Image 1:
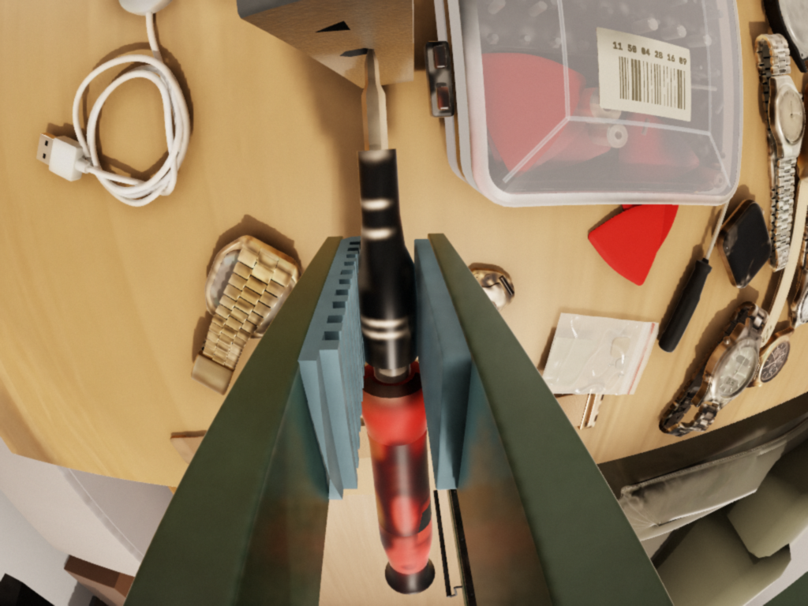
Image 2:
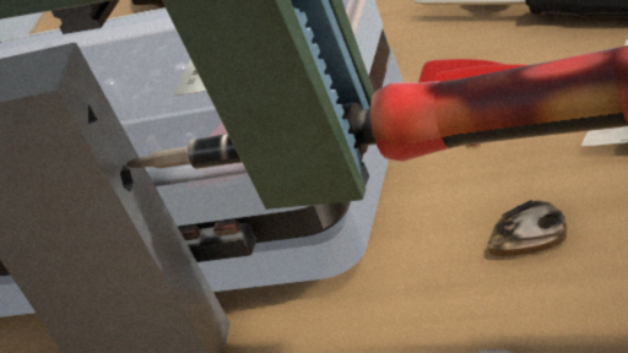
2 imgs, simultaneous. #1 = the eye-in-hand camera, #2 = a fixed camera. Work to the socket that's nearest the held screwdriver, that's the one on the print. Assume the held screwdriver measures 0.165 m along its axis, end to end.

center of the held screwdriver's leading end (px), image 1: (370,49)
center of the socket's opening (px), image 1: (357,52)
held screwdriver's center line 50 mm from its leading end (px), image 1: (387,311)
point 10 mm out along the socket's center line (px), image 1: (365,104)
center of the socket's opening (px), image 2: (126,178)
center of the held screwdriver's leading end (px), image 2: (126,164)
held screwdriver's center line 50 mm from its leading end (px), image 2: (317,134)
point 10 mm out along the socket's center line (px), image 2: (164,171)
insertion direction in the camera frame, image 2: [-0.94, 0.17, 0.31]
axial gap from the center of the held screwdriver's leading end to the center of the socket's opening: 0.3 mm
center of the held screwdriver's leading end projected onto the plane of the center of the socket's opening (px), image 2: (125,165)
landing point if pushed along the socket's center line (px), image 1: (370,48)
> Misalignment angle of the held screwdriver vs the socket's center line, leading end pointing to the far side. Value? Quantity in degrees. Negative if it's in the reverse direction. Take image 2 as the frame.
5
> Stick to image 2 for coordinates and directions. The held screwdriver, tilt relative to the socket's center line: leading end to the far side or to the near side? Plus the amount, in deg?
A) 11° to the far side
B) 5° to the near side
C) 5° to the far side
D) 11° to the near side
C
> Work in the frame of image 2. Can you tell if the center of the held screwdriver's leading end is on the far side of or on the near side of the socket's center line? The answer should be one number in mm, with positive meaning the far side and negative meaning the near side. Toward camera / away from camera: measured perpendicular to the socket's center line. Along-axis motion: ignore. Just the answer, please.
0.8
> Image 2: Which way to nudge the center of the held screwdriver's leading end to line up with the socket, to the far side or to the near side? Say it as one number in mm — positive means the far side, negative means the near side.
-0.8
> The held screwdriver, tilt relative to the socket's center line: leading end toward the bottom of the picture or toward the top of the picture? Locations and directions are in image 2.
up
